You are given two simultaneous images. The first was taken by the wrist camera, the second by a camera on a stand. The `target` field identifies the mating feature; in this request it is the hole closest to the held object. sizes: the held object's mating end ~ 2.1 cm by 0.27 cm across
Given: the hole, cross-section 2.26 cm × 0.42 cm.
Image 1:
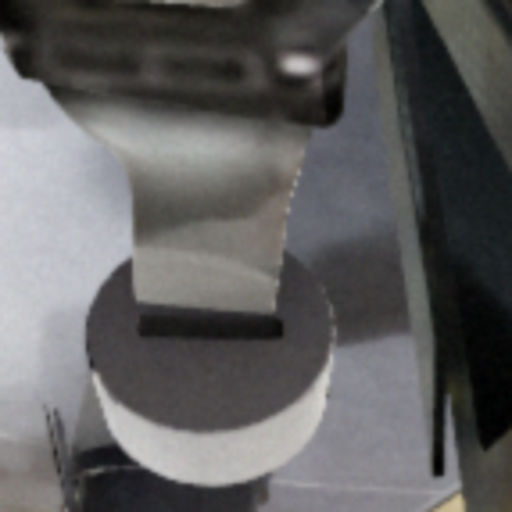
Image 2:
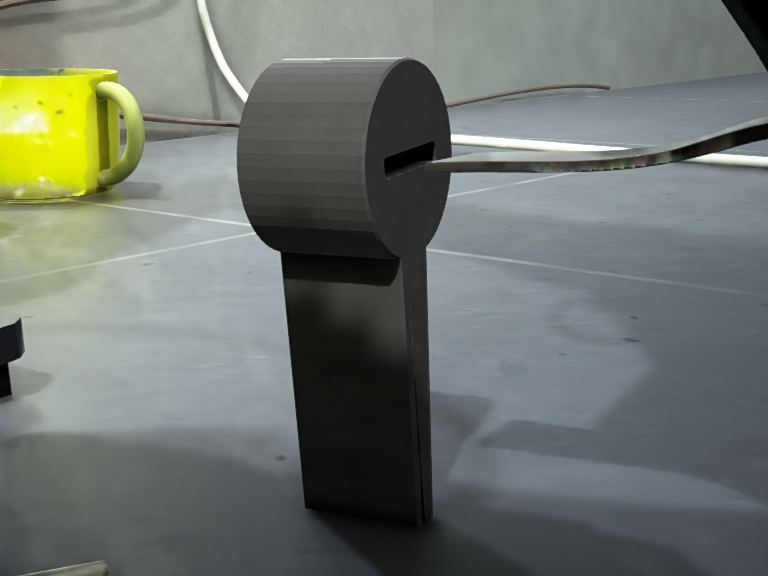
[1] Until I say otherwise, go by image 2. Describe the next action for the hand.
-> Twist the held object 4.0° anticlockwise, as seen from its tail end. Then slide it straight in.
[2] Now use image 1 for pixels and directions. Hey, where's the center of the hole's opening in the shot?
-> (209,327)
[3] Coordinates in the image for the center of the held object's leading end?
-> (205,304)
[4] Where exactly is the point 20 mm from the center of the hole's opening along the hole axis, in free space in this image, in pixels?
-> (205,269)
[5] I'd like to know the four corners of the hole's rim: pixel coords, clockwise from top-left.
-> (137,314), (283,316), (283,338), (134,336)
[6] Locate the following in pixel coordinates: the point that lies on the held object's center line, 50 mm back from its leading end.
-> (193,117)
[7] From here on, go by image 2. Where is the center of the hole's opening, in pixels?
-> (411,159)
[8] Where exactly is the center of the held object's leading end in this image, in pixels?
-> (447,163)
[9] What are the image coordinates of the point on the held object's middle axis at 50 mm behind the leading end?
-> (714,169)
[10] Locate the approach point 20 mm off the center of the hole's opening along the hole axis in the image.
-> (509,162)
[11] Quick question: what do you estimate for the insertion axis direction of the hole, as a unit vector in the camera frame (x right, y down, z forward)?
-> [-0.89, -0.07, 0.45]
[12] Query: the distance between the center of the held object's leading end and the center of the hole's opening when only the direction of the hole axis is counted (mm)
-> 7.3 mm
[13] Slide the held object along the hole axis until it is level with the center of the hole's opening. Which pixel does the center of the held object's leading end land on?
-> (412,162)
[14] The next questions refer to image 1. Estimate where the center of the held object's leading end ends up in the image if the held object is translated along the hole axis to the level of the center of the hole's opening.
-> (206,324)
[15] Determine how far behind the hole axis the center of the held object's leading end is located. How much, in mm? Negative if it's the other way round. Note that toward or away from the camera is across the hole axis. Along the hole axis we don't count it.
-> 0.6
